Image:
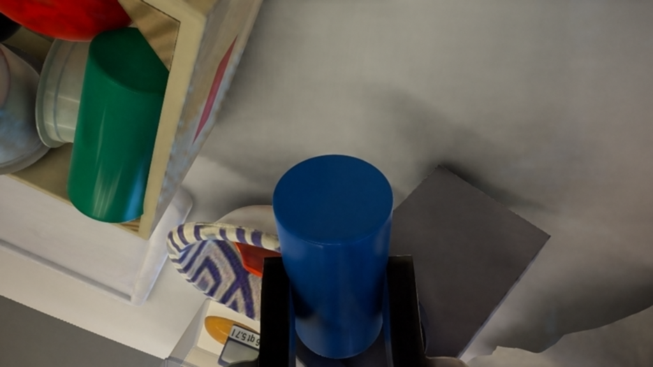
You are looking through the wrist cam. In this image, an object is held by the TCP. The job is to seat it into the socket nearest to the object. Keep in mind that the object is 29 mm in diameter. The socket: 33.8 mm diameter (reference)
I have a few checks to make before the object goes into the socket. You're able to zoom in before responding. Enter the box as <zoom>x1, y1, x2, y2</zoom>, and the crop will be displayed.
<zoom>190, 37, 520, 367</zoom>
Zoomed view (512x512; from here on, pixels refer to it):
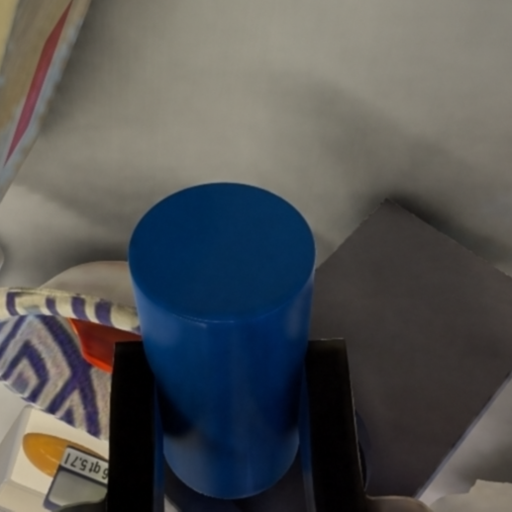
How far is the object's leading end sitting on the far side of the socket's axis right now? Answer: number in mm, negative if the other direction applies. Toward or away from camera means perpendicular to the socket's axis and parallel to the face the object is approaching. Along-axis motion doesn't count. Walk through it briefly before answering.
Leading end at (230, 433), socket at (292, 450)
Gap along the axis ≈ 5.7 mm
Pushed straight in, it lands at (231, 442)
Its miss has a component of 7.6 px away from the camera
Scale that way ≈ 4.56 px/mm
Offset = 7.6 / 4.56 = 1.7 mm
Answer: 1.7
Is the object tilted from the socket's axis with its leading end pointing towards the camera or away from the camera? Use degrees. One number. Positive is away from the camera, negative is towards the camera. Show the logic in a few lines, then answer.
If it were straight, the object would be seen about 19° from end-on
It's seen about 28° from end-on
Its tail end leans 28 - 19 = 9° away from the camera, so its leading end points towards the camera
Answer: -9
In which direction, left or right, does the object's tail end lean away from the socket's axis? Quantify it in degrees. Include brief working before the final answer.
Leading end at (230, 433)
50 mm back along its center line: (223, 284)
If it were straight, that would be at (217, 325)
The difference has a component of 4.5 px right
At about 6.23 px/mm, that's 4.5 / 6.23 = 0.7 mm
Its tail end leans asin(0.7 / 50) = 1° that way, so its leading end points left
Answer: right, 1 degree
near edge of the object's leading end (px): (229, 500)
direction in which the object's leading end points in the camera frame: [0.04, 0.69, 0.73]
